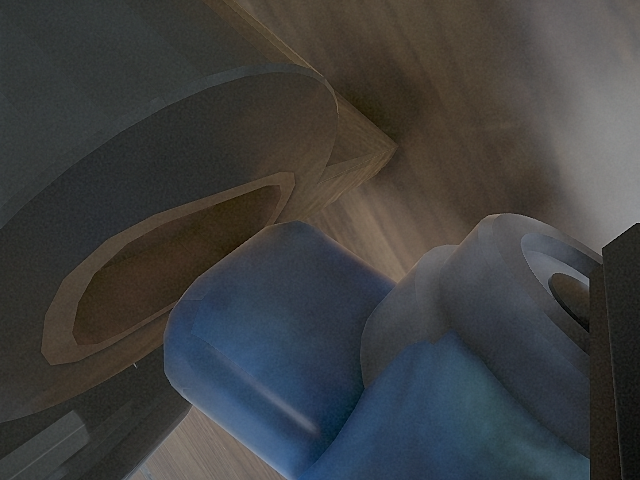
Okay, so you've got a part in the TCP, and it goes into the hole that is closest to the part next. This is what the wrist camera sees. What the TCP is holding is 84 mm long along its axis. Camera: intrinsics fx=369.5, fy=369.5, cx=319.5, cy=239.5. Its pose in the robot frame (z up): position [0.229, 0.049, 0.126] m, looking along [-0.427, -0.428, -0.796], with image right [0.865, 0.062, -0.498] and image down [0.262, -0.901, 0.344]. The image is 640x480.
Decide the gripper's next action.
Tilt the part's rear end 9° left, pivoting on its leading end. Shift the part 3 mm toward the camera. Then push it straight in.

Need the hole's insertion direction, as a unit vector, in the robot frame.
[-0.86, 0.51, 0.00]

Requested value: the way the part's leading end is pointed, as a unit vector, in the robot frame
[-0.91, 0.41, 0.12]

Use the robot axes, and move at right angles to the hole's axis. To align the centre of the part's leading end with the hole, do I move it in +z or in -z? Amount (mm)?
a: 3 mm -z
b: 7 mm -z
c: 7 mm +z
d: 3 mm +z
d

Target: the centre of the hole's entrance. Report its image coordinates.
[195, 258]

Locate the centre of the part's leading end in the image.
[219, 273]

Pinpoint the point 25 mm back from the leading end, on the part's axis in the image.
[342, 363]

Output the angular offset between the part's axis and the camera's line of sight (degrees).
74°

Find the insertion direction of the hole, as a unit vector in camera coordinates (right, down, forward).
[-0.71, -0.68, 0.15]

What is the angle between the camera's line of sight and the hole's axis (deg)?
70°

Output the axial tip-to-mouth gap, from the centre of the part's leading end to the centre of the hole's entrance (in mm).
4 mm

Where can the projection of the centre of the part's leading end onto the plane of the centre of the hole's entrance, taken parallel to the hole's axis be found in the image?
[204, 258]
